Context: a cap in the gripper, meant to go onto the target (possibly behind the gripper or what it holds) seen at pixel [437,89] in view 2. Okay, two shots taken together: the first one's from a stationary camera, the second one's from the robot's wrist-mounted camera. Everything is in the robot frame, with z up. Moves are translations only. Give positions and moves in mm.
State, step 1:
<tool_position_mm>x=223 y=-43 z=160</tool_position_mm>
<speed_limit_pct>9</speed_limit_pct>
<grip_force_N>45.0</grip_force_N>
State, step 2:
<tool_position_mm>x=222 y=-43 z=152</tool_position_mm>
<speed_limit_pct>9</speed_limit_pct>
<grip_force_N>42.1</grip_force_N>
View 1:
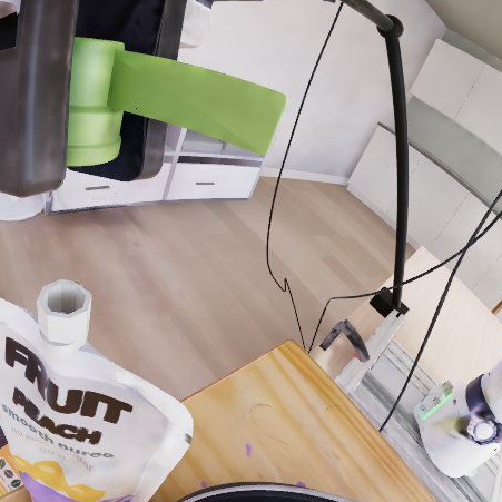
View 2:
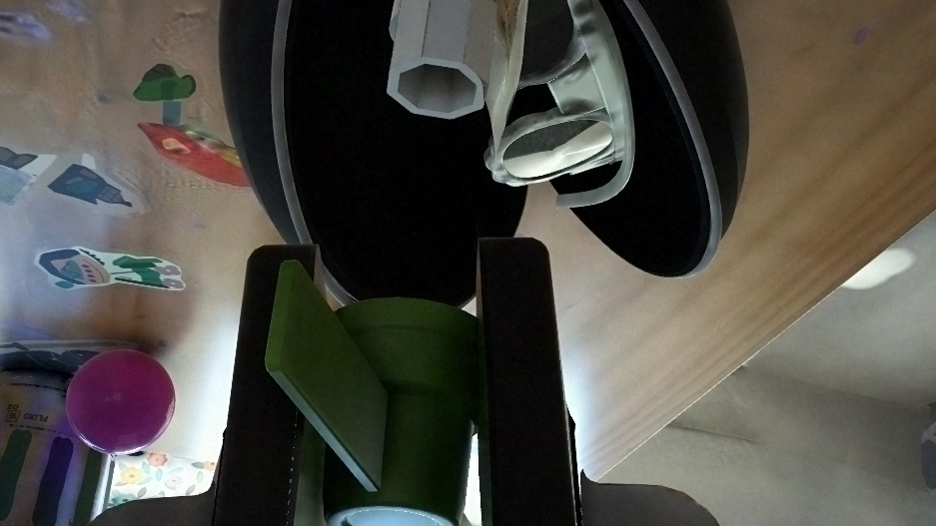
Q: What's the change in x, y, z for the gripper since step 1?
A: x=-1 y=0 z=-8
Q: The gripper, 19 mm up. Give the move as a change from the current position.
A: x=0 y=0 z=19
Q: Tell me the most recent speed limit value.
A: 9%
